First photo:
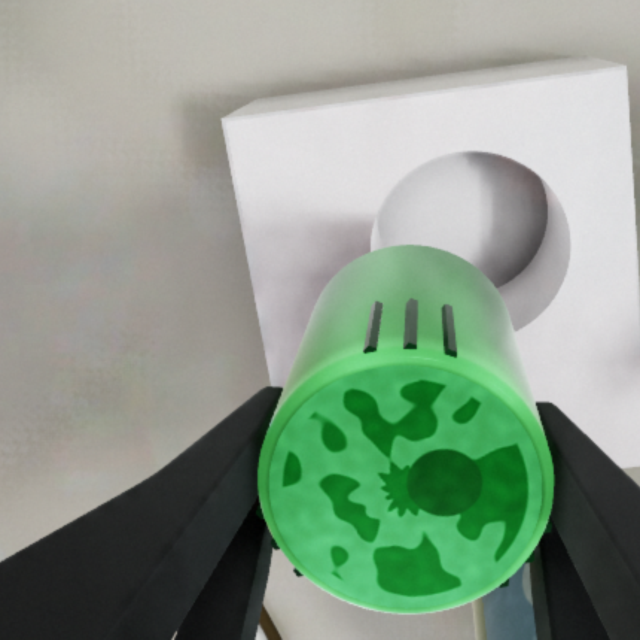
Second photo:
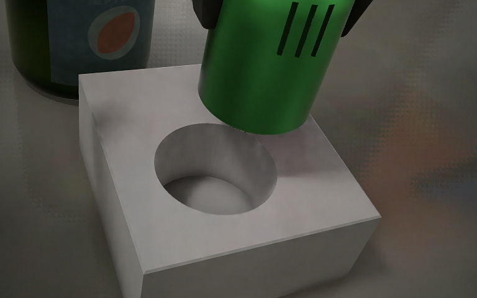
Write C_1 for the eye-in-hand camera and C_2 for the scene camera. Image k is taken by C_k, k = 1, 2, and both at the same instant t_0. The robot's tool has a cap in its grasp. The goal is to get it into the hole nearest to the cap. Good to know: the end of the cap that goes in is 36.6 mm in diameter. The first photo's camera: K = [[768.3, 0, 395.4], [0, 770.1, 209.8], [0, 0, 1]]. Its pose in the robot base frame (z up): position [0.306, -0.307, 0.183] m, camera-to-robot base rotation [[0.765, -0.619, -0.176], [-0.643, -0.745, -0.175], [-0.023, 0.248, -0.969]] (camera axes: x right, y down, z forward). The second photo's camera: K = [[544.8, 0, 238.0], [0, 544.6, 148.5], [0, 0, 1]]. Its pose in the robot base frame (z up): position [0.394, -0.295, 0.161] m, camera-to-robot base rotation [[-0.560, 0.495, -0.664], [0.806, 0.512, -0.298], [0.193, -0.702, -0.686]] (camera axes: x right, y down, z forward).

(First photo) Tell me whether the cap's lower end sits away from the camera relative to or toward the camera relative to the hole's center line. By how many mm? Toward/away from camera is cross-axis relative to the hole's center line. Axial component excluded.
away, 10 mm
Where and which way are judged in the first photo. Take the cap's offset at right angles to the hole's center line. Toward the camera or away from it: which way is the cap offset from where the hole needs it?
Away
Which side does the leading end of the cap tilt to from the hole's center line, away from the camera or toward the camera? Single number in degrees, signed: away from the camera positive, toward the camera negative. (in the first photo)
1
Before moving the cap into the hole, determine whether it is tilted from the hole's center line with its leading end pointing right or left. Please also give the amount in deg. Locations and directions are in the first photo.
right, 1°
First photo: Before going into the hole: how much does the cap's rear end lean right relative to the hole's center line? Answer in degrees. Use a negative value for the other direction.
-1
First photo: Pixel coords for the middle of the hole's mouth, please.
(470, 249)
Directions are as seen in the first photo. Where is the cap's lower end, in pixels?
(410, 342)
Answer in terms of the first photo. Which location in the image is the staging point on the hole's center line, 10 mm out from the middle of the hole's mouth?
(474, 265)
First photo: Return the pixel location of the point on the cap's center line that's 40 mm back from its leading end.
(405, 468)
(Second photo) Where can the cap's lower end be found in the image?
(254, 95)
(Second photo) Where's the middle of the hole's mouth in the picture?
(216, 165)
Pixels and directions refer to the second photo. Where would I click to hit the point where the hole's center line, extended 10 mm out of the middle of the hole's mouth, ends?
(222, 143)
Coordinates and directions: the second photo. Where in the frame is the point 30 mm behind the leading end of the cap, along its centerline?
(278, 13)
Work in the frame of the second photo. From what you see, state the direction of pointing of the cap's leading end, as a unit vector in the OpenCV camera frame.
[-0.20, 0.70, 0.69]
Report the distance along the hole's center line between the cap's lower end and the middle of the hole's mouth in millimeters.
19 mm
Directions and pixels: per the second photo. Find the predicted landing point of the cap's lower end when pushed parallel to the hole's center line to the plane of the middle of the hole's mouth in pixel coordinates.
(242, 139)
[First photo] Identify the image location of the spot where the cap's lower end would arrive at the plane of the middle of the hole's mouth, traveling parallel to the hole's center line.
(410, 302)
